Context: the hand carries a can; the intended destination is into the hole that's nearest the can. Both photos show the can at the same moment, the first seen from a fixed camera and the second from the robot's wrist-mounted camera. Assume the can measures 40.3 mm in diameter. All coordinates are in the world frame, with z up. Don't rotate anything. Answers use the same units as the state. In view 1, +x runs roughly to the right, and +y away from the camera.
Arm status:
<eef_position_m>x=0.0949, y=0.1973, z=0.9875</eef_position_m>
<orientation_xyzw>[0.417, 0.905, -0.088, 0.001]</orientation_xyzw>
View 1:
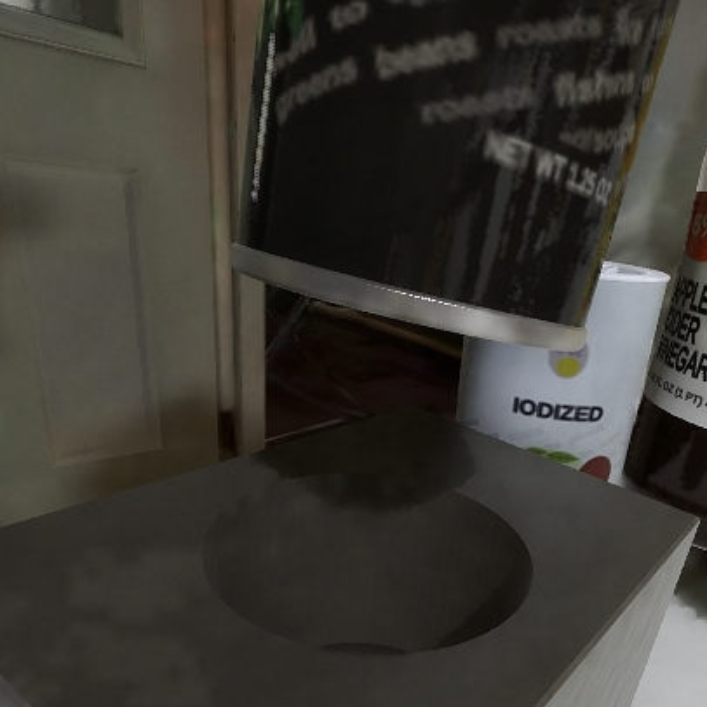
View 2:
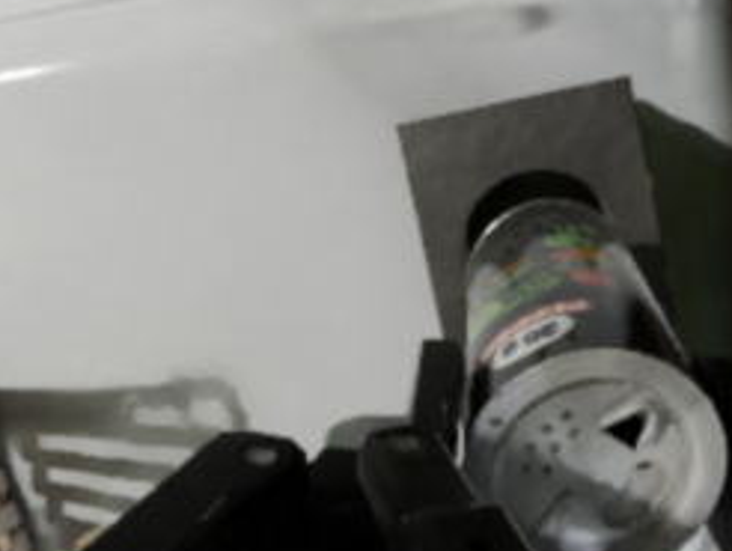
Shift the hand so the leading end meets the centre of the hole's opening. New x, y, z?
x=0.0934, y=0.1943, z=0.9566

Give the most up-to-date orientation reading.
[0.417, 0.905, -0.088, 0.001]

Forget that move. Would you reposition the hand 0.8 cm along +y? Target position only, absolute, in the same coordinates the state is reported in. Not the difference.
x=0.0949, y=0.2053, z=0.9875
